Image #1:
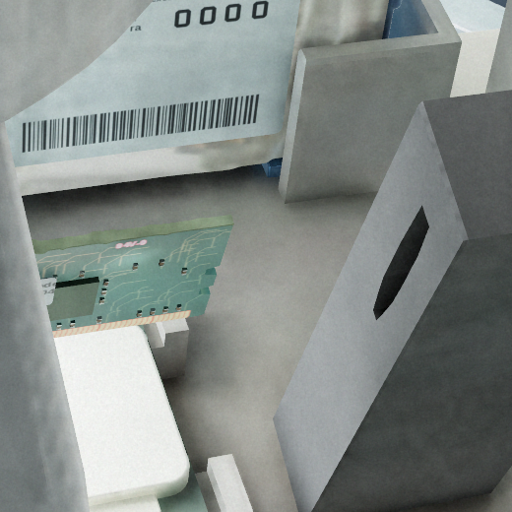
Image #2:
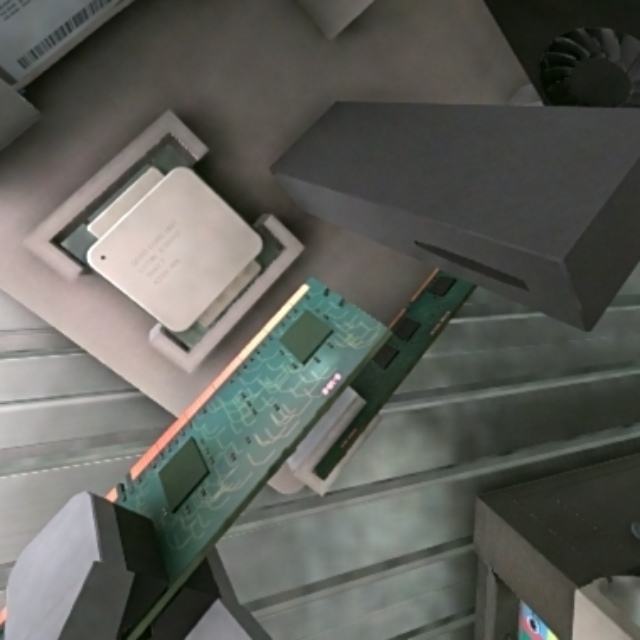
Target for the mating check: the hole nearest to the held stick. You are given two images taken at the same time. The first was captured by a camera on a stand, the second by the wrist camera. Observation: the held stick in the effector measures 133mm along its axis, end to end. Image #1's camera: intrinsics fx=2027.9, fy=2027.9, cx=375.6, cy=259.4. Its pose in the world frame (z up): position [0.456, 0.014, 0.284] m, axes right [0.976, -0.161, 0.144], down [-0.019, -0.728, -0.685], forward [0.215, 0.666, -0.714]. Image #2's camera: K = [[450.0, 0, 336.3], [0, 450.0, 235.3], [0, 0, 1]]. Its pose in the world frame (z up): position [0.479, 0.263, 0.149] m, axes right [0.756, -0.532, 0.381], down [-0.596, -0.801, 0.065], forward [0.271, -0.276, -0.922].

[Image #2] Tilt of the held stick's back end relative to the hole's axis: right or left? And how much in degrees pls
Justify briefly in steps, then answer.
Leading end at (347, 301)
50 mm back along its center line: (180, 489)
If it were straight, that would be at (182, 491)
The difference has a component of 3.0 px left
At about 5.1 px/mm, that's 3.0 / 5.1 = 0.6 mm
Its back end leans asin(0.6 / 50) = 1° that way, so its leading end points right
=> 1° left
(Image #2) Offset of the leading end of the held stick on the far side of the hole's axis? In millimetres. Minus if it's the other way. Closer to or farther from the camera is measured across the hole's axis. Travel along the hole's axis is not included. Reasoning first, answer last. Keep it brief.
Image #2: leading end at (347, 301), hole at (464, 262)
Image #1: leading end at (217, 267), hole at (399, 268)
Let g be the gap along the axis, d the offset away from image #2's camera, and s the offset to the right in image #2
s ≈ -14.3 mm
In image #2 it looks 22.4 mm out along the axis: 0.94 g + 0.35 d + 0.03 s = 22.4
In image #1 it looks -4.4 mm across the axis (down is positive): 0.94 d + 0.34 s = -4.4
Solving: g = 24.1 mm, d = 0.5 mm
=> 0.5
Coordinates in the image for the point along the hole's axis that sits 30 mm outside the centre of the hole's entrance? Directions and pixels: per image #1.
(206, 298)
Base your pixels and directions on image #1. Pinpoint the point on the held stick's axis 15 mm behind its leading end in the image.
(120, 281)
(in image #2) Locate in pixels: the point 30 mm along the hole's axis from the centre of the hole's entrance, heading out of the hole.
(380, 365)
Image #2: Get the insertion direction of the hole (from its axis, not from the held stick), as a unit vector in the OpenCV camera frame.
[0.66, -0.72, 0.22]
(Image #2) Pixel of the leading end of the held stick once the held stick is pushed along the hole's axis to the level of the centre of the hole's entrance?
(414, 223)
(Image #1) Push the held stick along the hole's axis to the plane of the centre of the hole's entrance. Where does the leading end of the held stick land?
(366, 245)
